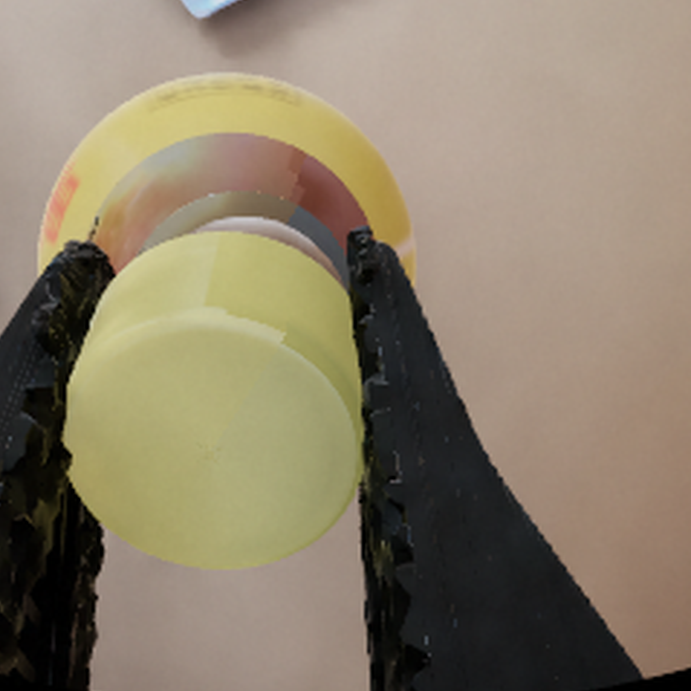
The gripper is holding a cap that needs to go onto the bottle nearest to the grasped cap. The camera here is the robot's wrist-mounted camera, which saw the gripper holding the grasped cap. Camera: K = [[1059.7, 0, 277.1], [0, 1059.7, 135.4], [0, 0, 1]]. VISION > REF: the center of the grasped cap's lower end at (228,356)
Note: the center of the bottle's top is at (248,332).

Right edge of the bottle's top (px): (347,330)
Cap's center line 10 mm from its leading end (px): (218,410)
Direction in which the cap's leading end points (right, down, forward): [0.06, -0.35, 0.93]
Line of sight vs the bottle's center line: 13°
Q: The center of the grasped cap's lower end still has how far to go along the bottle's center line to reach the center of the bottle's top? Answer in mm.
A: Unclear from nearly end-on: probably 6 to 20 mm. A side view would settle it.
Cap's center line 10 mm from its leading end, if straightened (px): (233,379)
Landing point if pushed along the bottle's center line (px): (223,324)
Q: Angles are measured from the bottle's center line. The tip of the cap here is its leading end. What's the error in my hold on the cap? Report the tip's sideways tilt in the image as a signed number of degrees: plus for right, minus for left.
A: 8°
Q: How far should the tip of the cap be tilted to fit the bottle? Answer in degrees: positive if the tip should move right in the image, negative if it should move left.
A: -8°
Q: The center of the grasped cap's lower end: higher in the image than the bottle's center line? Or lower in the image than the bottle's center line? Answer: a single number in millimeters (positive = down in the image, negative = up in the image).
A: -1.0
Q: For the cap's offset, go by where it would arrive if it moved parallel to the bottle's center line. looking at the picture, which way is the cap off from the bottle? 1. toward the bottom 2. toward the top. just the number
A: 2
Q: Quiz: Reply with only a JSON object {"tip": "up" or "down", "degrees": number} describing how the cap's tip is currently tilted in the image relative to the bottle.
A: {"tip": "up", "degrees": 19}
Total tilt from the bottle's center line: 21°
